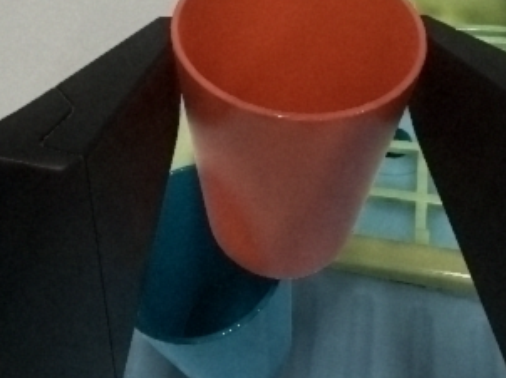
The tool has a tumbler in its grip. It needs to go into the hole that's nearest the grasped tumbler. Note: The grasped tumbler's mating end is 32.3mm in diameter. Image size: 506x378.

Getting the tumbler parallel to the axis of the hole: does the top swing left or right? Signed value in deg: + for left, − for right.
11
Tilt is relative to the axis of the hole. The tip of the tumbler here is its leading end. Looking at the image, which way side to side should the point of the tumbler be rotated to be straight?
Right
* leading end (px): [279, 210]
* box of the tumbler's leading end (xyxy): [207, 151, 352, 281]
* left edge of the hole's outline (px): [111, 276]
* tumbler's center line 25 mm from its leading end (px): [286, 134]
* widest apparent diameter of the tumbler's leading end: 146 px
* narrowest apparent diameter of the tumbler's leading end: 128 px
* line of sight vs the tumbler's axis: 33°
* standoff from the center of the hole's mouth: 5.4 mm
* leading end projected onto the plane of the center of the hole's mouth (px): [282, 223]
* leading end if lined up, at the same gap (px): [190, 230]
